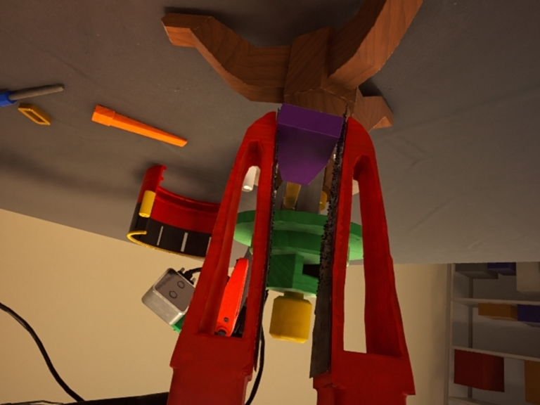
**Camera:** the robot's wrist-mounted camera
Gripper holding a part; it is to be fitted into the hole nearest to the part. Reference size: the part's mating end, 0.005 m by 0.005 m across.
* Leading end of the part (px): [289, 203]
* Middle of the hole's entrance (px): [289, 205]
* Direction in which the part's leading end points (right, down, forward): [-0.02, 0.28, 0.96]
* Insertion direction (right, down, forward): [0.06, 0.31, 0.95]
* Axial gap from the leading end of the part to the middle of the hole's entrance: 4 mm
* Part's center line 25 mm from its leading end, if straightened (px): [288, 181]
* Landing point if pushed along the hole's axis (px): [289, 205]
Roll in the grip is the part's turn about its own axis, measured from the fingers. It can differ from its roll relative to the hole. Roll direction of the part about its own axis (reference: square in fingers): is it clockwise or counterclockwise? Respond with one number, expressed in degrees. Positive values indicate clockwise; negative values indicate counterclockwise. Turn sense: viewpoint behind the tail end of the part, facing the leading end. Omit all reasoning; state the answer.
7.8
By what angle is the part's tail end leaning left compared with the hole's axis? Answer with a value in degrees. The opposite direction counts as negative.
-4.9
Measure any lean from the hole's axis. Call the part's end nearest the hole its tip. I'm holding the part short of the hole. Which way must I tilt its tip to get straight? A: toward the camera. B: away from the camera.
A
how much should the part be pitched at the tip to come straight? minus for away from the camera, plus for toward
+2.2°
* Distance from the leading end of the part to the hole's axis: 0 mm
